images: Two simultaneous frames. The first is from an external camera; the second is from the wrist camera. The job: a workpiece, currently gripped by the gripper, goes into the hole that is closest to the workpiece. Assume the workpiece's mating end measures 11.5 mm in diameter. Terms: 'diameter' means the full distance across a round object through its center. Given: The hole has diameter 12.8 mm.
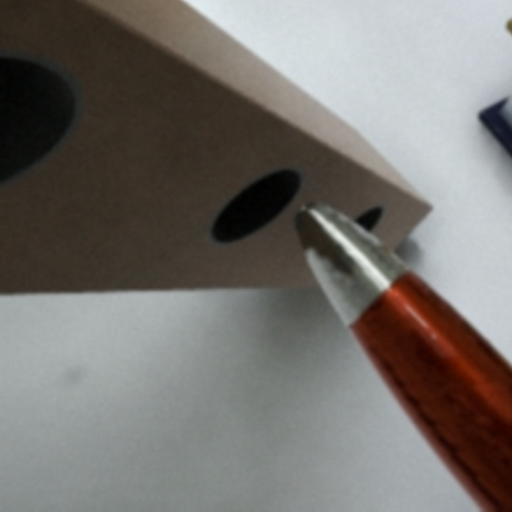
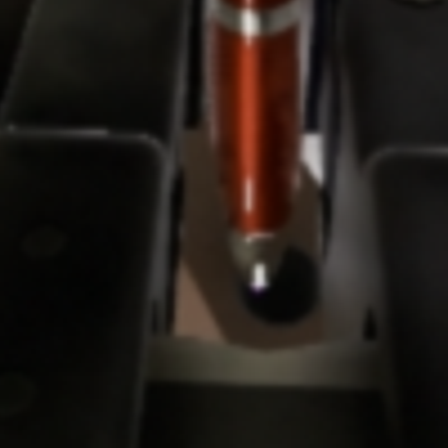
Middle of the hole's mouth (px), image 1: x=258, y=206
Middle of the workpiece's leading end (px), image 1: x=304, y=210
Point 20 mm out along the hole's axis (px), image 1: x=357, y=319
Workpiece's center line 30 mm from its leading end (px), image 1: x=462, y=391
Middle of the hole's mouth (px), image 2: x=280, y=283
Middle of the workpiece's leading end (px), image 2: x=258, y=277
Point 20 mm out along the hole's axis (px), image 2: x=282, y=207
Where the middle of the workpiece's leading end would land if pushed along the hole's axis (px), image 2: x=257, y=295
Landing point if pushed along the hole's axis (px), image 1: x=281, y=184
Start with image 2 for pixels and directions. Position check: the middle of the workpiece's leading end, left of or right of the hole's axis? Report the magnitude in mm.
Left, 3 mm
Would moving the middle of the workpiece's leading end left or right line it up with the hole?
Right
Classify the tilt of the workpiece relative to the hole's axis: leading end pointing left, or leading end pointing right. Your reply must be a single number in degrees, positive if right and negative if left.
1
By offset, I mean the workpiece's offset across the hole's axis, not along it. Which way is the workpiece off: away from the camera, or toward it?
toward
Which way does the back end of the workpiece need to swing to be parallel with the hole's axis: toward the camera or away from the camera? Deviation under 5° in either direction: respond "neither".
Toward
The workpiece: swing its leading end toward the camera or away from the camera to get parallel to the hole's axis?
Away
